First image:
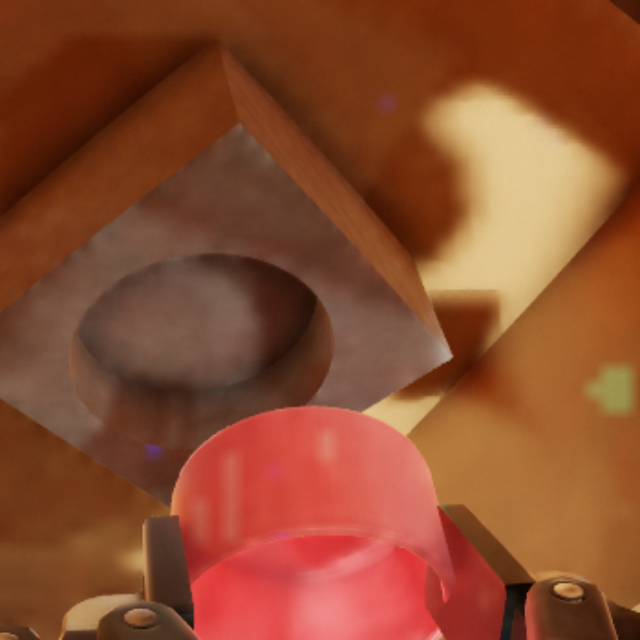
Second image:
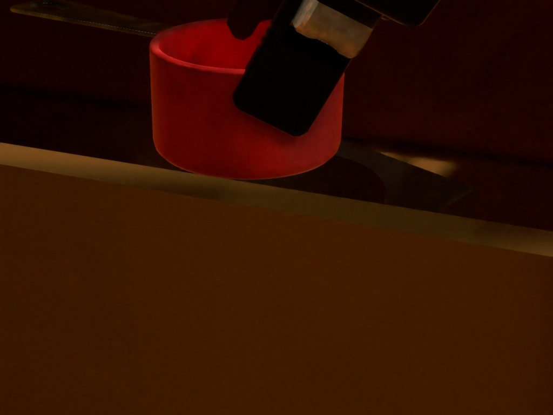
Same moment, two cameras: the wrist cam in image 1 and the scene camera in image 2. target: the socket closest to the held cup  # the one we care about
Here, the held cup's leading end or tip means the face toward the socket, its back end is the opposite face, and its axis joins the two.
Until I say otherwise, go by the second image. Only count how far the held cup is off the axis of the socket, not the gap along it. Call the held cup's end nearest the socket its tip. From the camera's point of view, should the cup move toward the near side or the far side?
Toward the far side.
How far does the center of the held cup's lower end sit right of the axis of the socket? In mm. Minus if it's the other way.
-13
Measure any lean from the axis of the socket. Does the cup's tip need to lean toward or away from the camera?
It needs to lean away from the camera.
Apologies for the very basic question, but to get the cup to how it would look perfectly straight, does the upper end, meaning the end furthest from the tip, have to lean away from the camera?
No
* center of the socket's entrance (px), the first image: (202, 361)
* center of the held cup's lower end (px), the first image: (301, 492)
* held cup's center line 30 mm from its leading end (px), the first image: (313, 615)
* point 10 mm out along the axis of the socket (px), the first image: (207, 395)
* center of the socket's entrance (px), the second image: (294, 192)
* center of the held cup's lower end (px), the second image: (247, 149)
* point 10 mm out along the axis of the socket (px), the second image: (293, 162)
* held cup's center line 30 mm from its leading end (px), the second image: (247, 46)
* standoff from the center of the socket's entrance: 25 mm
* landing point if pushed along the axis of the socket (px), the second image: (250, 225)
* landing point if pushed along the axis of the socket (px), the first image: (283, 405)
